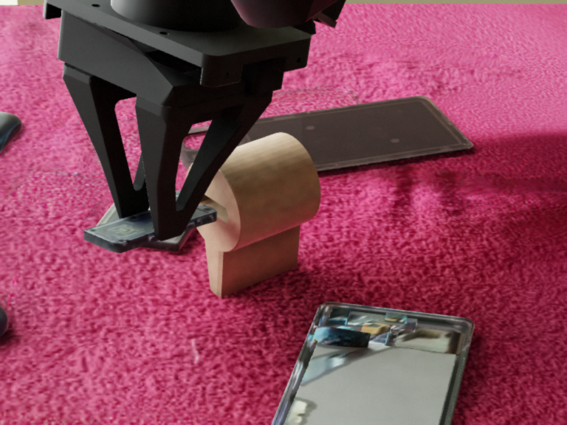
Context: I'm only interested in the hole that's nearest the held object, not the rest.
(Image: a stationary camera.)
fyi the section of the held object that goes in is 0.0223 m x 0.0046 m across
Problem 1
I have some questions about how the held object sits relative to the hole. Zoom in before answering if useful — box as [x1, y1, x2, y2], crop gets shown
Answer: [30, 90, 250, 310]
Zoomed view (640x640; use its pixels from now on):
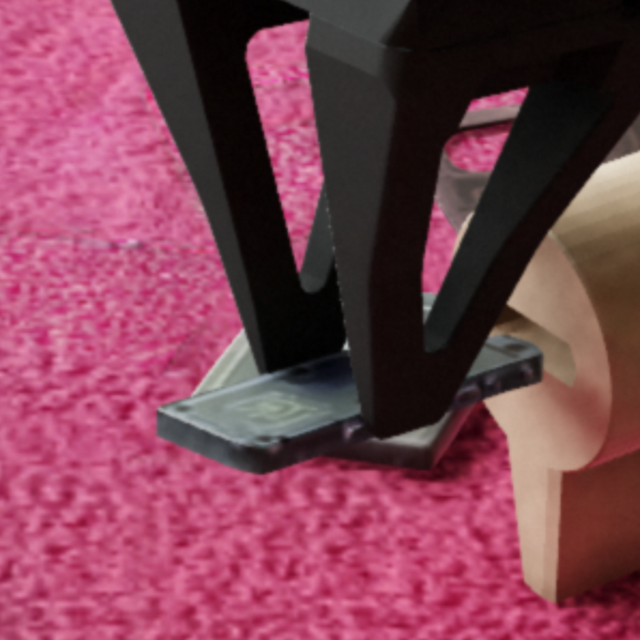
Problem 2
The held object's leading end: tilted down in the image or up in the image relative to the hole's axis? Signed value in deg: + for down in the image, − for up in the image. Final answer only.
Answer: 1.5
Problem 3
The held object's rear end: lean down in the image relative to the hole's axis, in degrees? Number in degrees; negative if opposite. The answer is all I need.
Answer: -1.5
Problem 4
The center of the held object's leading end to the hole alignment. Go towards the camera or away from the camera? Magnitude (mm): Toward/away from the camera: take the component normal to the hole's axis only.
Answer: towards, 0.3 mm
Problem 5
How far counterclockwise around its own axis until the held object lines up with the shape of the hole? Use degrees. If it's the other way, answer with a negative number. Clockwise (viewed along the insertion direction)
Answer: -2.5
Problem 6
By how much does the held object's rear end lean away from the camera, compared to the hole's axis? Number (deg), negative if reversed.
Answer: -14.8
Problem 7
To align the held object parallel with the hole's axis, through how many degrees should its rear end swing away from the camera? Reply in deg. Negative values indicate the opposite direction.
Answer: 14.8
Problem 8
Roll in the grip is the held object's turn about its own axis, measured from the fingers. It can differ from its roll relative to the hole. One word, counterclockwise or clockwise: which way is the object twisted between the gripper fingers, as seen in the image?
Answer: counterclockwise
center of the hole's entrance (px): (529, 339)
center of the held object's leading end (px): (506, 345)
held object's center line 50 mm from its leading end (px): (282, 418)
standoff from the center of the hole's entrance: 4.2 mm
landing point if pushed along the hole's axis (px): (527, 337)
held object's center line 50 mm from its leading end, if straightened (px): (241, 442)
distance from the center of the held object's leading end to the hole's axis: 0.5 mm
